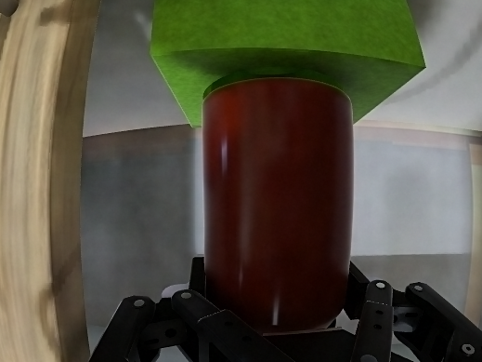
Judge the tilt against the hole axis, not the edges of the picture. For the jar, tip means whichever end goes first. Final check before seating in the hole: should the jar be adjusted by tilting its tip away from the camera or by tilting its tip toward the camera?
It should be adjusted by tilting its tip 7° away from the camera.

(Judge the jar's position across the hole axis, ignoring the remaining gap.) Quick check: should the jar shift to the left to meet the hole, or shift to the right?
It should shift to the left.

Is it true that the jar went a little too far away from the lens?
No

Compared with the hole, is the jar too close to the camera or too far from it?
Too close
